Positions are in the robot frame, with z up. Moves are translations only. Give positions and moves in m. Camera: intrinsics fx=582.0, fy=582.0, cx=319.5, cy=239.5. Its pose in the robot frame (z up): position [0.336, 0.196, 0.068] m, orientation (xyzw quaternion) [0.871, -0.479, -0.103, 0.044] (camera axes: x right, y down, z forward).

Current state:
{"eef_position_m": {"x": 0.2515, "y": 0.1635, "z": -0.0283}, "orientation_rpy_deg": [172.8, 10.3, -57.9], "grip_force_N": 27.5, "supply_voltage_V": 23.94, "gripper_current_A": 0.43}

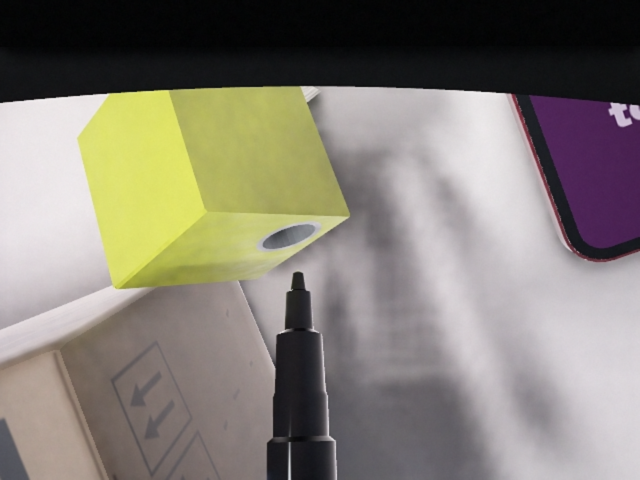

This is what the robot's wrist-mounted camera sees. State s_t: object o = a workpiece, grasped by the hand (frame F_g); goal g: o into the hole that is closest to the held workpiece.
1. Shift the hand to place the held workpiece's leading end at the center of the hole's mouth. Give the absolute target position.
{"x": 0.2570, "y": 0.1690, "z": -0.0275}
